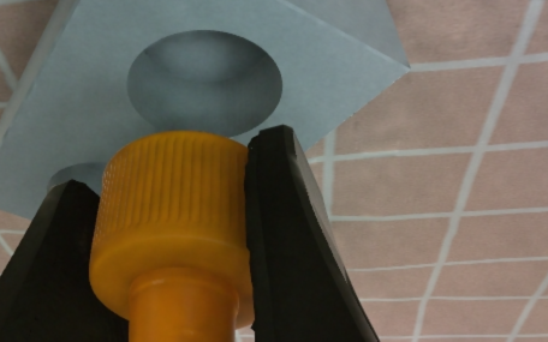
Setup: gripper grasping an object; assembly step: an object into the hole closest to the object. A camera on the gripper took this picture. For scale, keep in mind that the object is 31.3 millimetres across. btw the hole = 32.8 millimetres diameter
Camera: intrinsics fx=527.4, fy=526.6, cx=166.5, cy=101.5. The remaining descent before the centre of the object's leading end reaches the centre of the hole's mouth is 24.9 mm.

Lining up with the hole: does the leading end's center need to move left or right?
right
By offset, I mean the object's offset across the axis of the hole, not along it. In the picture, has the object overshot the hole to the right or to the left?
It has overshot to the left.
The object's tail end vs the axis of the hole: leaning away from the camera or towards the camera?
towards
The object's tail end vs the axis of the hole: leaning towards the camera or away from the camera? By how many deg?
towards, 5°
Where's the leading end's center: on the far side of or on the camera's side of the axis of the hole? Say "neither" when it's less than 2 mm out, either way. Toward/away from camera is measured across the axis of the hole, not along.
neither
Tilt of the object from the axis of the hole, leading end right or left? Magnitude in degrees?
right, 1°
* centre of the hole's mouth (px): [203, 90]
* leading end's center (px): [189, 190]
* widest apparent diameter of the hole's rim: 155 px
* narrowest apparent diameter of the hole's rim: 110 px
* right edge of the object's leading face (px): [277, 195]
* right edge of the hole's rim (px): [281, 93]
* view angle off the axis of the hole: 45°
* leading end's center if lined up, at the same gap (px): [201, 189]
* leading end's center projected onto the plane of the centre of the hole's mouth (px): [193, 91]
